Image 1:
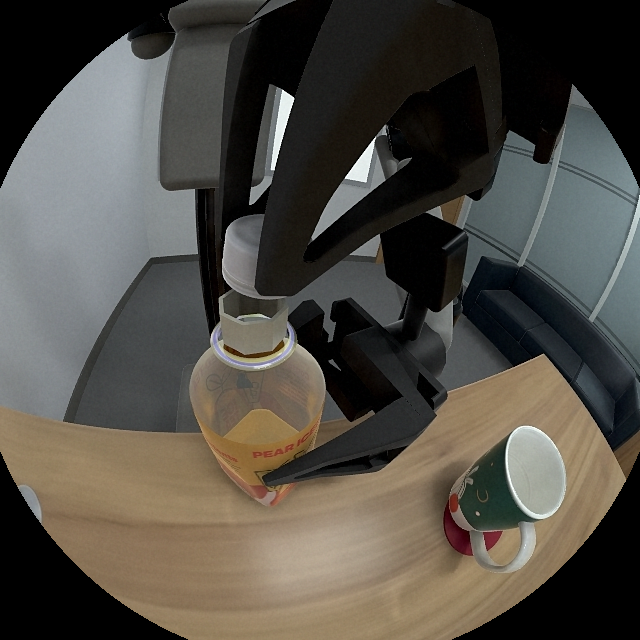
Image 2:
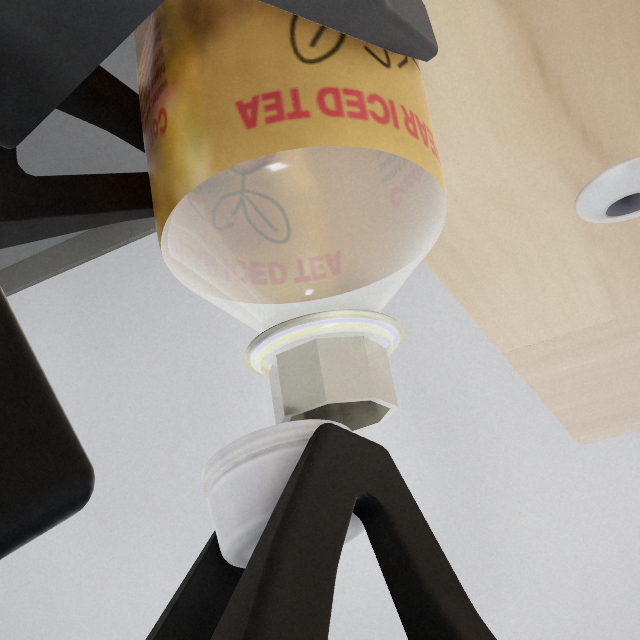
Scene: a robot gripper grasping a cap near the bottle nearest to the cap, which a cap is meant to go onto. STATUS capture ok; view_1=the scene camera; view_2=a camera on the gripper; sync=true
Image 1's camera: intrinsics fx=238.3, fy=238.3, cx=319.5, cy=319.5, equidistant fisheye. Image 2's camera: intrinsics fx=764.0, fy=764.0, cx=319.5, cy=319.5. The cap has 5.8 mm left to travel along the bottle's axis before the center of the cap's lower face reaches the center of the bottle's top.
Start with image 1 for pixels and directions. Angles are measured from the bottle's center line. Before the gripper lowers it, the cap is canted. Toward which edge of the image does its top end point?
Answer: Right
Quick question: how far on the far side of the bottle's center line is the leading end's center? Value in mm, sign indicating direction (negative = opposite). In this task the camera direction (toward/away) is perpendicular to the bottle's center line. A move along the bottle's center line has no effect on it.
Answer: 11.5
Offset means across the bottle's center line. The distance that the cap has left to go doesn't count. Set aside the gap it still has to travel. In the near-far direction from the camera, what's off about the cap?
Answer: It's too far from the camera.
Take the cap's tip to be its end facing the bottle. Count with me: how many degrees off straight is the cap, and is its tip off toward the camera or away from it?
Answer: 10 degrees, away from the camera.
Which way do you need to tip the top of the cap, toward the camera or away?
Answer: away
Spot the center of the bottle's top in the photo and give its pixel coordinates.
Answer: (252,302)
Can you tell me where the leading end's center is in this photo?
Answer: (263,270)
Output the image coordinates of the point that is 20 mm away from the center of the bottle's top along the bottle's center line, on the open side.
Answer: (253,244)
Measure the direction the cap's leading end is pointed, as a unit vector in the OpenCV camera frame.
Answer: [-0.27, 0.66, 0.70]
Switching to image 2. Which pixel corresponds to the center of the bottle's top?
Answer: (337,419)
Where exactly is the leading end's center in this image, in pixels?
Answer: (279,459)
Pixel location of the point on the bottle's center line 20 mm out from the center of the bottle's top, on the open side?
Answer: (355,523)
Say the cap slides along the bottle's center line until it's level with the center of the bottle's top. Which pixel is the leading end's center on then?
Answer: (275,430)
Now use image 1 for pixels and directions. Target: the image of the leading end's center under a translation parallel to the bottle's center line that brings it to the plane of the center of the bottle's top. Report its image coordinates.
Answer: (263,284)
